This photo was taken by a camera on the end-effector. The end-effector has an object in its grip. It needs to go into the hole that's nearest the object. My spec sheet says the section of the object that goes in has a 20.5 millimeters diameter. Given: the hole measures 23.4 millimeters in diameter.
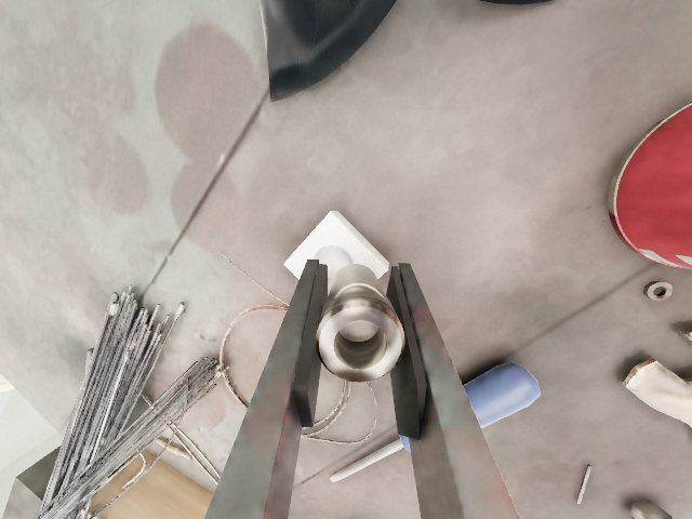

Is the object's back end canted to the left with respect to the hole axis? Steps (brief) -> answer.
Leading end at [355, 286]
30 mm back along its center line: [358, 317]
If it were straight, that would be at [337, 319]
The difference has a component of 20.6 px to the right
At about 3.25 px/mm, that's 20.6 / 3.25 = 6.3 mm
Its back end leans asin(6.3 / 30) = 12° that way, so its leading end points to the left
Answer: no
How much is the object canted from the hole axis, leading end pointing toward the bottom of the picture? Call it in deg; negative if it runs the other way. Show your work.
Leading end at [355, 286]
30 mm back along its center line: [358, 317]
If it were straight, that would be at [337, 319]
The difference has a component of 2.9 px toward the top of the picture
At about 3.03 px/mm, that's 2.9 / 3.03 = 1.0 mm
Its back end leans asin(1.0 / 30) = 2° that way, so its leading end points toward the bottom of the picture
Answer: 2
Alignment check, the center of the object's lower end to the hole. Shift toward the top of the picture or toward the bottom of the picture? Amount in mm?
up, 2.6 mm
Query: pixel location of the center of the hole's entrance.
[332, 265]
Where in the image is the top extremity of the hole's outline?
[332, 244]
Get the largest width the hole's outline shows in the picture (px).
43 px
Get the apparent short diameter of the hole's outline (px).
40 px
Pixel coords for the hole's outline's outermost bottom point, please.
[332, 286]
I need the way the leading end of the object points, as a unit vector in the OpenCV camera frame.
[0.01, -0.19, 0.98]
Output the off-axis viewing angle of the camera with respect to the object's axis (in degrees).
18°
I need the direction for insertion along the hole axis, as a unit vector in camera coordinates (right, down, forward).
[0.22, -0.22, 0.95]
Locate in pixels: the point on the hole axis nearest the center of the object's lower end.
[318, 278]
